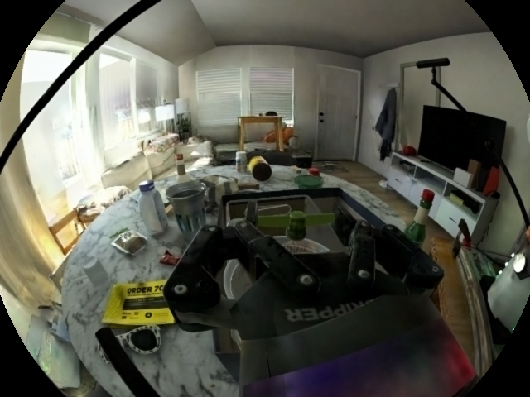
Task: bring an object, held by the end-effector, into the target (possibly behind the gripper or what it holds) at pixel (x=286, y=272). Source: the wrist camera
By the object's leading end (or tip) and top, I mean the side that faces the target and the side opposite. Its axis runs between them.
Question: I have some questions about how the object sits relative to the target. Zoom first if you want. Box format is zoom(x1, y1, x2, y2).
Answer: zoom(150, 167, 380, 397)
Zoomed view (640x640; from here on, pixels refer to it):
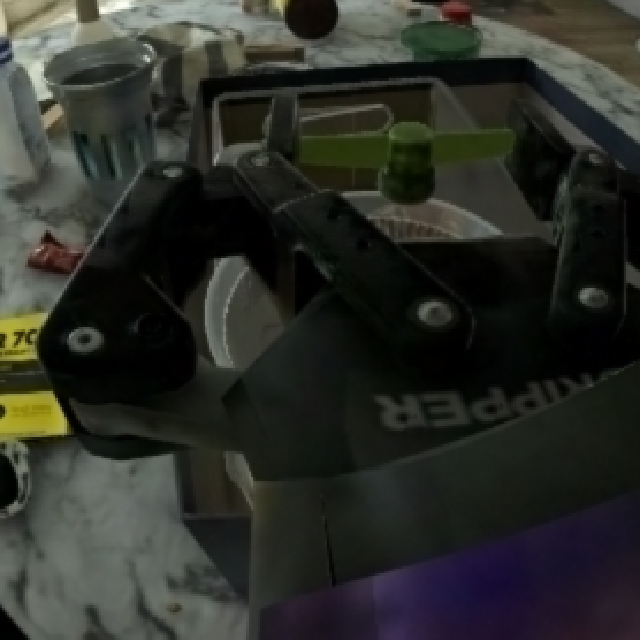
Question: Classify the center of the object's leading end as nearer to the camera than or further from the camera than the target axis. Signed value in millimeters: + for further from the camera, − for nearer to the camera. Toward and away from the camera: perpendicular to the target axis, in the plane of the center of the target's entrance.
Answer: +11.6
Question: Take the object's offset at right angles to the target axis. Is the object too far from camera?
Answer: Yes
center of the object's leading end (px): (405, 191)
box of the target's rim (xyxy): [214, 194, 542, 440]
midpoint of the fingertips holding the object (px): (402, 116)
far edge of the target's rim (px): (391, 195)
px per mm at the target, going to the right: 3.0
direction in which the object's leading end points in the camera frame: [0.01, 0.90, 0.44]
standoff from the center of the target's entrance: 34.6 mm
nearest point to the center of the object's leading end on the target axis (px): (387, 213)
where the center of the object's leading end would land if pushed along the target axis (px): (397, 270)
